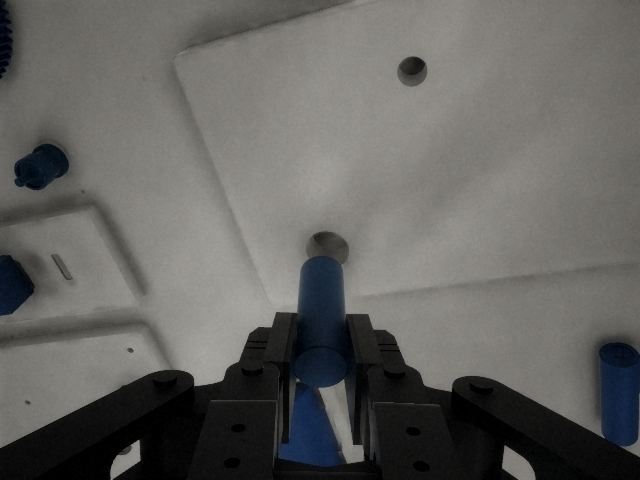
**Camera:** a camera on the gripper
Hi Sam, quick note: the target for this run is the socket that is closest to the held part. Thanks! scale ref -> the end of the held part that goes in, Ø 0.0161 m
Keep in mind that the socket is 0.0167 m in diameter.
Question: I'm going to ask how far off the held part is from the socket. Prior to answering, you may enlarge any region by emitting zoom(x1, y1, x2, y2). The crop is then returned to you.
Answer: zoom(170, 200, 400, 430)
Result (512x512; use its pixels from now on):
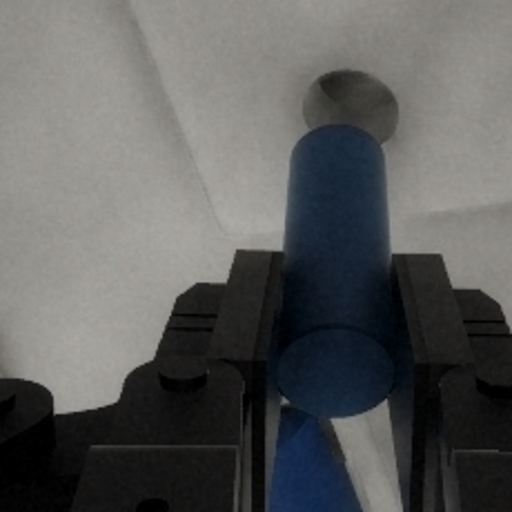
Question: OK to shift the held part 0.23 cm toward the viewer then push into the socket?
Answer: Not yet. Tilt the held part's tail end 7° to the left and 5° away from the viewer, pivoting on its leading end. Then make that move, and guide it straight in.
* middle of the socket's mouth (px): (350, 112)
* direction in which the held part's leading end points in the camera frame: [0.01, -0.47, 0.88]
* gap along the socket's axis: 1.24 cm
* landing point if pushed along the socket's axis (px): (347, 123)
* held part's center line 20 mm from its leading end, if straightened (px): (318, 240)
